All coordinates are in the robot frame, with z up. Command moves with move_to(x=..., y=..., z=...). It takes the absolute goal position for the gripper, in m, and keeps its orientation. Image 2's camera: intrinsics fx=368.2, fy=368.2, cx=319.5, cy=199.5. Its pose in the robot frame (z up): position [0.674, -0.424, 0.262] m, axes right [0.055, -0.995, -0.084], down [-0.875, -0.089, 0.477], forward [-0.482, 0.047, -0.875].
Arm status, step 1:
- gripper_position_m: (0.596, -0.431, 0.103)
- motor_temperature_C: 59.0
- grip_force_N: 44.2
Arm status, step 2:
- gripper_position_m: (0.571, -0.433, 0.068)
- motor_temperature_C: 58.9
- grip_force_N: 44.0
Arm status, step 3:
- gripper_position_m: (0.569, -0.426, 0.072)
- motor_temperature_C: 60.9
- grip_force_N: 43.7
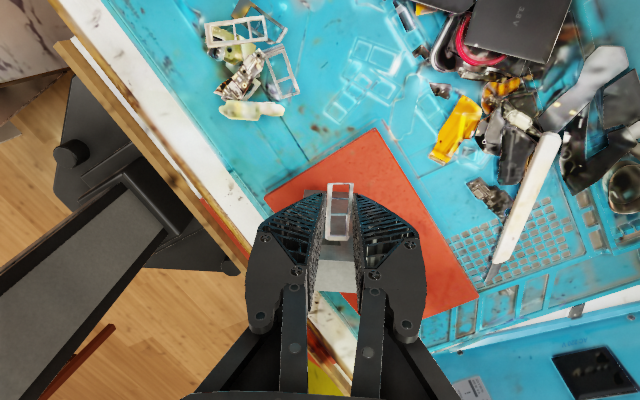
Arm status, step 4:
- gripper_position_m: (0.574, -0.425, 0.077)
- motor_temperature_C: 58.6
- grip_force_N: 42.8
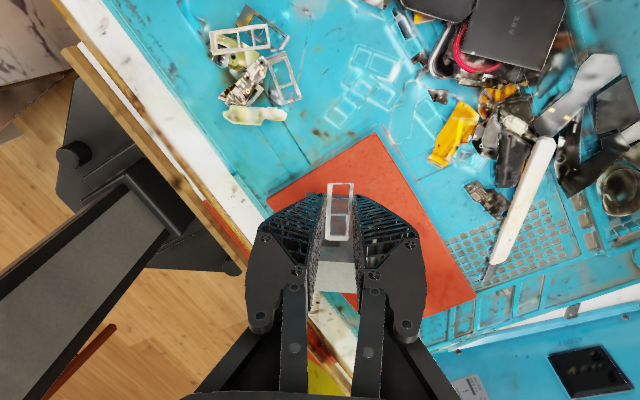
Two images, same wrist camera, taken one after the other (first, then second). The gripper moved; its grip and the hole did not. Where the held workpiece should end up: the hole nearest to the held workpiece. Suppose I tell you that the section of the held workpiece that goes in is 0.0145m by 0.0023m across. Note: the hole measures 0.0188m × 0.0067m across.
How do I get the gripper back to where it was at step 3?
move_to(x=0.569, y=-0.426, z=0.072)
